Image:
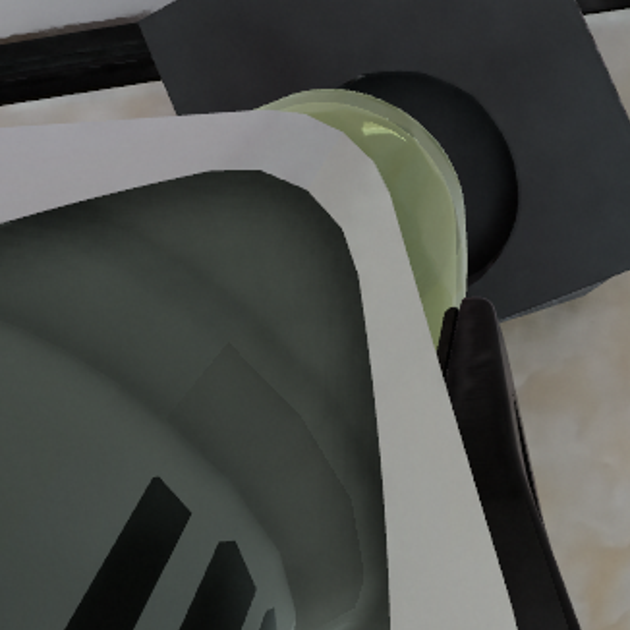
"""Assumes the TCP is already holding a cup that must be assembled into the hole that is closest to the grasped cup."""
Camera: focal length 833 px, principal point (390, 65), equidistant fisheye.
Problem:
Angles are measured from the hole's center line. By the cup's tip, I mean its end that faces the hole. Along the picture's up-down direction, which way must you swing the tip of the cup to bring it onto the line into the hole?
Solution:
Downward
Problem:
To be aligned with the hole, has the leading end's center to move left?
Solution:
no
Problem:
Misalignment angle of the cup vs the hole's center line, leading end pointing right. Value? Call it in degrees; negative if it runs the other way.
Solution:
-1.7
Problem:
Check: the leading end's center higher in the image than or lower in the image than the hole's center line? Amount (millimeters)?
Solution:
higher, 1.4 mm
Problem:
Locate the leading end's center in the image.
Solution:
(342, 205)
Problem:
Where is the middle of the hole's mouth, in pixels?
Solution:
(398, 190)
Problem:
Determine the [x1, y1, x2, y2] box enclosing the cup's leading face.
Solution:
[228, 88, 465, 310]
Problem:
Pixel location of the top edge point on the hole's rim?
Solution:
(398, 69)
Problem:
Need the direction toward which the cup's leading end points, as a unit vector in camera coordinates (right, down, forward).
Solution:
[0.22, -0.27, 0.94]
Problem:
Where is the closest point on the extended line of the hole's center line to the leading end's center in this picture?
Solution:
(371, 213)
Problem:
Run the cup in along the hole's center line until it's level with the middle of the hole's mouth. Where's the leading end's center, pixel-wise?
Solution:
(372, 183)
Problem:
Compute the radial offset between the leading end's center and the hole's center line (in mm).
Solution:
7.7 mm
